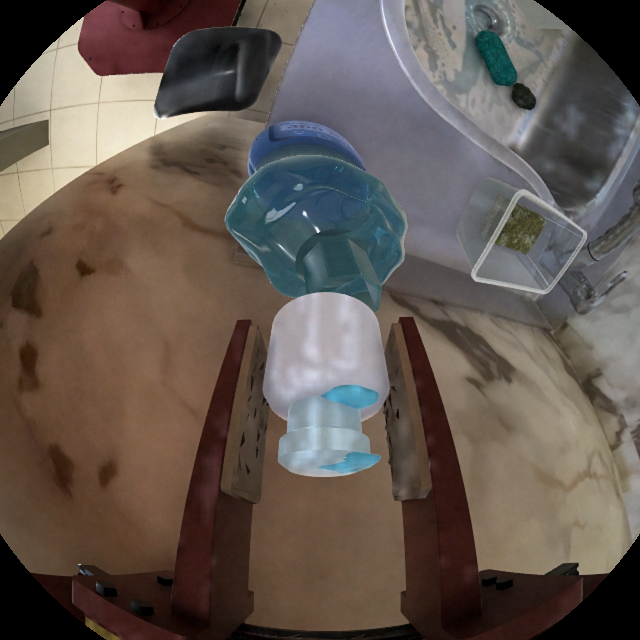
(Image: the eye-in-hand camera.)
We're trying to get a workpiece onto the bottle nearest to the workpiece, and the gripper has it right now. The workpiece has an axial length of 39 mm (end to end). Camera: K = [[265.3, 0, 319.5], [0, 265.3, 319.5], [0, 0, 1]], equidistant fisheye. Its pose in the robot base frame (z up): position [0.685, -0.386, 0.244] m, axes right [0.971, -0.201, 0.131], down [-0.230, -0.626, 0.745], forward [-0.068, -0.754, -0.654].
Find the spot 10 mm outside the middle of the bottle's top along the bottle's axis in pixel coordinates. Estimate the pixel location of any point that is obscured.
(351, 327)

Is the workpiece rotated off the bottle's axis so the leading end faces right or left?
Right

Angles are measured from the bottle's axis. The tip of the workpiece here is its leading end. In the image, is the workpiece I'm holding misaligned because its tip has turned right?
Yes

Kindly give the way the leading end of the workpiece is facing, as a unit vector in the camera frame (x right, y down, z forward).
[0.00, -0.70, 0.72]

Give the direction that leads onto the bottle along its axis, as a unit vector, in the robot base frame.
[0.00, 0.00, -1.00]

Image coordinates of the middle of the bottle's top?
(345, 303)

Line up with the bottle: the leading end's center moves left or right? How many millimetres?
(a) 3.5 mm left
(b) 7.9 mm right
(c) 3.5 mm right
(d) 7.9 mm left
b

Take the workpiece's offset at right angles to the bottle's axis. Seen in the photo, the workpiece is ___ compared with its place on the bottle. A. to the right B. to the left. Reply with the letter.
B

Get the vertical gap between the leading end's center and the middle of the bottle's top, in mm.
12.0 mm

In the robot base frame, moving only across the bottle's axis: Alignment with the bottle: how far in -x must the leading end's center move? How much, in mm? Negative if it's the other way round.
-7.9

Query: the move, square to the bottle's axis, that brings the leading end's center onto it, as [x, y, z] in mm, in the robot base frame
[7.9, -2.1, 0.0]

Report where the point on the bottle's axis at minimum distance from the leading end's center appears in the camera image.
(353, 332)

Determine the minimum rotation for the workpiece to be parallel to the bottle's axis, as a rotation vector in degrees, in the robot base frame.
[6, 7, 0]

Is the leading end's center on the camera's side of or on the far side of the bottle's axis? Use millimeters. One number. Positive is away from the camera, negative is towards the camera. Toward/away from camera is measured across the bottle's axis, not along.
-2.1

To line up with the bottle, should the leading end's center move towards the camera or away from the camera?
Away

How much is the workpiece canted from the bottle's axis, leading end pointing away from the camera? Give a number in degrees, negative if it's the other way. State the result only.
+6.1

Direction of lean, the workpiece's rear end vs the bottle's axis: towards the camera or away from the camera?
Towards

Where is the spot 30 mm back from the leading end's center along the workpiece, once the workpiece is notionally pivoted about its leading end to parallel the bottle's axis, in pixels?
(344, 435)

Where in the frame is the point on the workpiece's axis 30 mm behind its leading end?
(326, 433)

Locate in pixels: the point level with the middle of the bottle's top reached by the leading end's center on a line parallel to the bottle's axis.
(320, 305)
